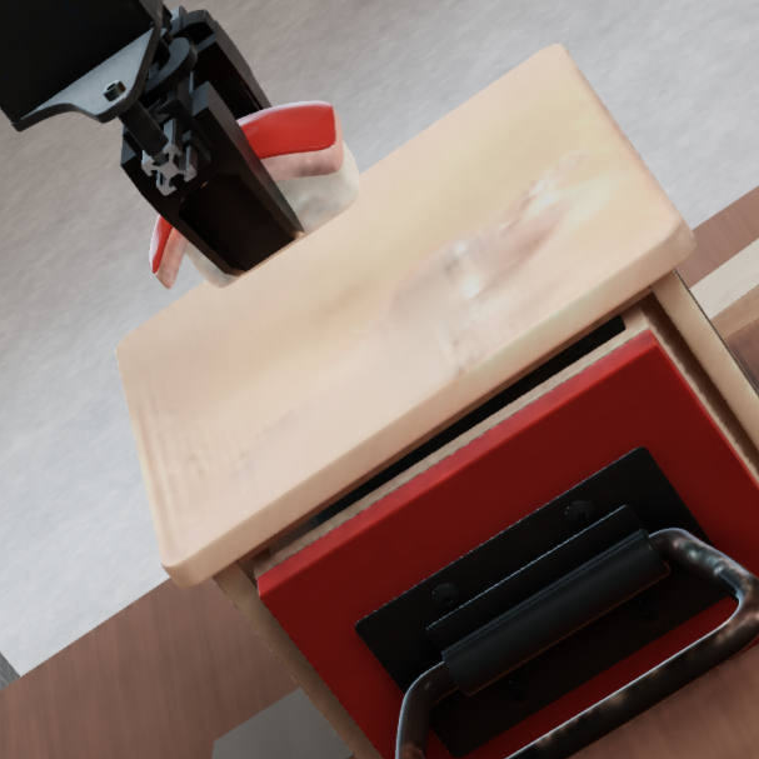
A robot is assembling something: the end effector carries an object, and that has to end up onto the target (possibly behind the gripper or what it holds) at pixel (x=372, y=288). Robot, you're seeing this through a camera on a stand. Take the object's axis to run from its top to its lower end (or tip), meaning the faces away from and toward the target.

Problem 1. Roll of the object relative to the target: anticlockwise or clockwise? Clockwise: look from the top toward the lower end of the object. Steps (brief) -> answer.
Across its lower end, its midline runs from [215, 277] to [362, 181]
Matched to the target, that would run from [216, 281] to [361, 177]
So it's rolled about 7° clockwise
Answer: Clockwise

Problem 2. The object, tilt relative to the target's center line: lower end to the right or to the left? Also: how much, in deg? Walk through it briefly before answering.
Lower end at [288, 230]
10 mm back along its center line: [266, 201]
If it were straight, that would be at [267, 201]
The difference has a component of 0.6 px to the left
At about 3.82 px/mm, that's 0.6 / 3.82 = 0.2 mm
Its top leans asin(0.2 / 10) = 1° that way, so its lower end points to the right
Answer: Right, 1°

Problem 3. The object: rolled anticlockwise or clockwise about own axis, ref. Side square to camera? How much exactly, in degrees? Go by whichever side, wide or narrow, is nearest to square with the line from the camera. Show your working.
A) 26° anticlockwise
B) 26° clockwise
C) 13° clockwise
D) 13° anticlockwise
Across its lower end, its midline runs from [215, 277] to [362, 181]
Square to the camera, that would run from [217, 284] to [359, 175]
So it's rolled about 13° clockwise
Answer: C

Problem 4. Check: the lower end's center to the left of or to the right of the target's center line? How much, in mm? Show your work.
Lower end at [288, 230], target at [372, 288]
Gap along the axis ≈ 26.7 mm
Pushed straight on, it lands at [343, 305]
Its miss has a component of 33.0 px to the left
Scale that way ≈ 3.76 px/mm
Offset = 33.0 / 3.76 = 8.8 mm
Answer: Left, 8.8 mm

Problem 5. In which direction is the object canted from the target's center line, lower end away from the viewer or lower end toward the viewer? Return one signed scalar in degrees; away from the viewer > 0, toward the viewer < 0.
-2

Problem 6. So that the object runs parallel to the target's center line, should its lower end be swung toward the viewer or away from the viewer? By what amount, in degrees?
Away, 2°
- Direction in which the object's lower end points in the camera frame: [0.58, 0.71, 0.40]
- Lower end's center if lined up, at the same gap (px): [317, 212]
